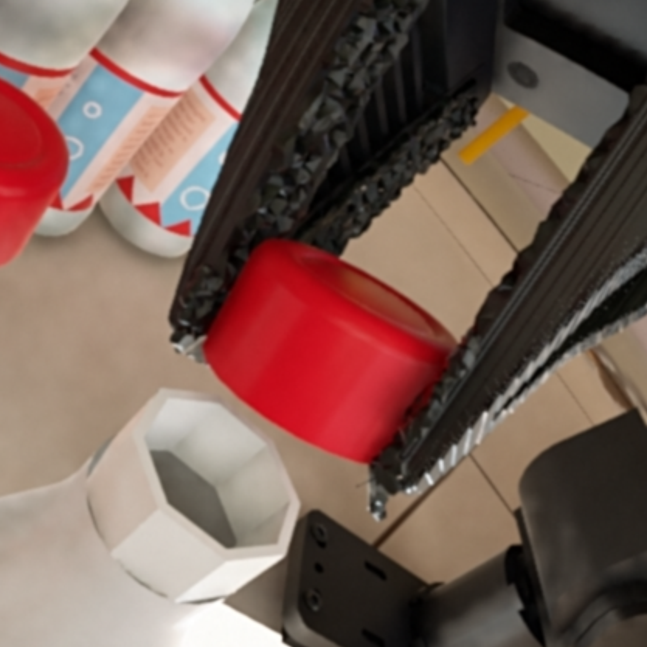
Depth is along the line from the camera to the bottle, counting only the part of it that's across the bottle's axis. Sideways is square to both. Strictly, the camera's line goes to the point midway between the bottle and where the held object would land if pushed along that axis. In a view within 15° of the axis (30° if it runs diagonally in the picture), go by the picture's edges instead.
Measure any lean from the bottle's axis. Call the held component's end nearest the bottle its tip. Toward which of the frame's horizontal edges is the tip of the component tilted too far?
Toward the bottom edge
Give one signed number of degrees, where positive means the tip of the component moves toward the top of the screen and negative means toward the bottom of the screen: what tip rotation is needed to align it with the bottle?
19
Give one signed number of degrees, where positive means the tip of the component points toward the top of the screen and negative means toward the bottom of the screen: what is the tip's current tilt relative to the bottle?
-19
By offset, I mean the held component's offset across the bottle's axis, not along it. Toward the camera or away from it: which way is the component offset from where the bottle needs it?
Away
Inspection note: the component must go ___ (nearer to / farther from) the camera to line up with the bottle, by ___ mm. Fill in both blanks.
Nearer to, 13 mm
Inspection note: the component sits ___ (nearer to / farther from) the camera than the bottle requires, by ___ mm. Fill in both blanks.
Farther from, 13 mm
